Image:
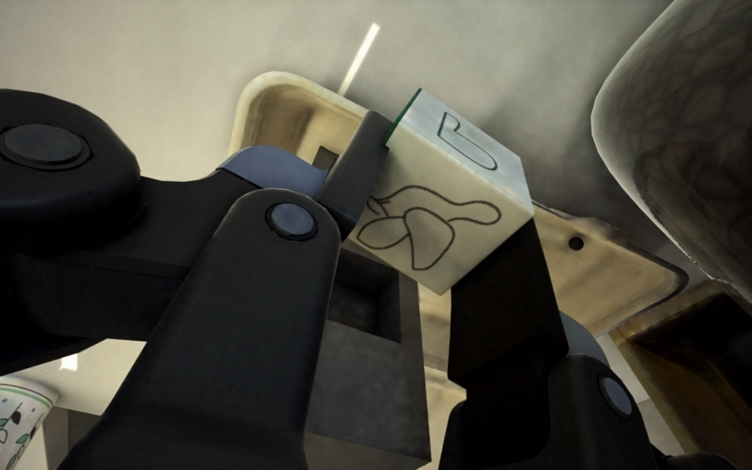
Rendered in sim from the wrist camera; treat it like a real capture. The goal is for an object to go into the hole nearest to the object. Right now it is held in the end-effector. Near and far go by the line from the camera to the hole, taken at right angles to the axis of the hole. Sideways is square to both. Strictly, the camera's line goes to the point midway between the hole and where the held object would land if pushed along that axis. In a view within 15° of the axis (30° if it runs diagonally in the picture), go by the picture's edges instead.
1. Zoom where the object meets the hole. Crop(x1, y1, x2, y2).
crop(240, 50, 630, 440)
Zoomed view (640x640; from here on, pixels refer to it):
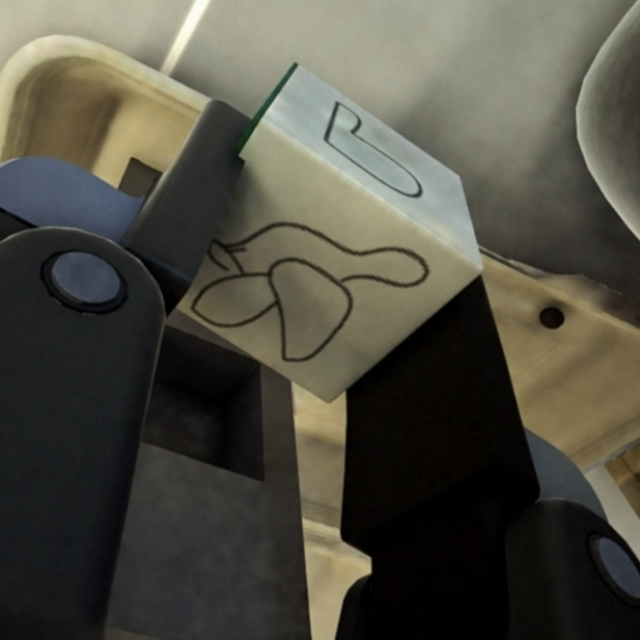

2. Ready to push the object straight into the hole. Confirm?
No. Swing the object's rear end 2 degrees left and 2 degrees away from the camera, pivoting on its leading end. Twist it 14 degrees counterclockwise, as seen from its rear end. Move the object 0.7 mm left. Then guide it straight in.

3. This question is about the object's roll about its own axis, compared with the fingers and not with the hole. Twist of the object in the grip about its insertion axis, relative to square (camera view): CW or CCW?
CW

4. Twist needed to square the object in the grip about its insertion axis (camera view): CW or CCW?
CCW

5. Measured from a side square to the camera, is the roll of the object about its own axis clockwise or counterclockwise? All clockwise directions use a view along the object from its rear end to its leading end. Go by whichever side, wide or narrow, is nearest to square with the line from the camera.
counterclockwise

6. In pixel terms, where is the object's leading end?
x=259, y=295

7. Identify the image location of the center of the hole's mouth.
x=188, y=388

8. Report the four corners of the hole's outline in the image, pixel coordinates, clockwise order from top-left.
x=123, y=307, x=261, y=362, x=264, y=482, x=89, y=424

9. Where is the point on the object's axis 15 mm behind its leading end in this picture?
x=312, y=229

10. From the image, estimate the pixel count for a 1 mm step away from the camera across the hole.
3.7

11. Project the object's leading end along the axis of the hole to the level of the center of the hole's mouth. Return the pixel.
x=192, y=389
